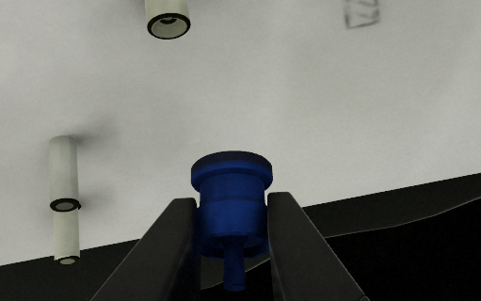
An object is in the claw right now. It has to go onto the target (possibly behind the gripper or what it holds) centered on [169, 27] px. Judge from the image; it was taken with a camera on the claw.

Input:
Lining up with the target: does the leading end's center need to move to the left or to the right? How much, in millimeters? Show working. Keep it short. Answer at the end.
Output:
Leading end at (231, 166), target at (169, 27)
Gap along the axis ≈ 29.8 mm
Pushed straight on, it lands at (210, 34)
Its miss has a component of 40.1 px to the right
Scale that way ≈ 5.02 px/mm
Offset = 40.1 / 5.02 = 8.0 mm
Answer: 8.0 mm left

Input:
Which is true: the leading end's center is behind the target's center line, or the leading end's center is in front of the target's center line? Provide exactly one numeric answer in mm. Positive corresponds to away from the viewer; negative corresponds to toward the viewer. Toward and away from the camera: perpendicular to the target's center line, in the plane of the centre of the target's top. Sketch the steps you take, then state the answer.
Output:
Leading end at (231, 166), target at (169, 27)
Gap along the axis ≈ 29.8 mm
Pushed straight on, it lands at (210, 34)
Its miss has a component of 12.2 px away from the viewer
Scale that way ≈ 2.93 px/mm
Offset = 12.2 / 2.93 = 4.2 mm
Answer: 4.2

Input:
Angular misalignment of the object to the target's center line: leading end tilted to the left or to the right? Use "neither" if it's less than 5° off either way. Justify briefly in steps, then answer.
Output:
Leading end at (231, 166)
20 mm back along its center line: (234, 273)
If it were straight, that would be at (248, 271)
The difference has a component of 14.1 px to the left
At about 5.91 px/mm, that's 14.1 / 5.91 = 2.4 mm
Its back end leans asin(2.4 / 20) = 7° that way, so its leading end points to the right
Answer: right
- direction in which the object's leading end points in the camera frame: [-0.02, -0.84, 0.54]
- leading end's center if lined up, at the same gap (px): (186, 162)
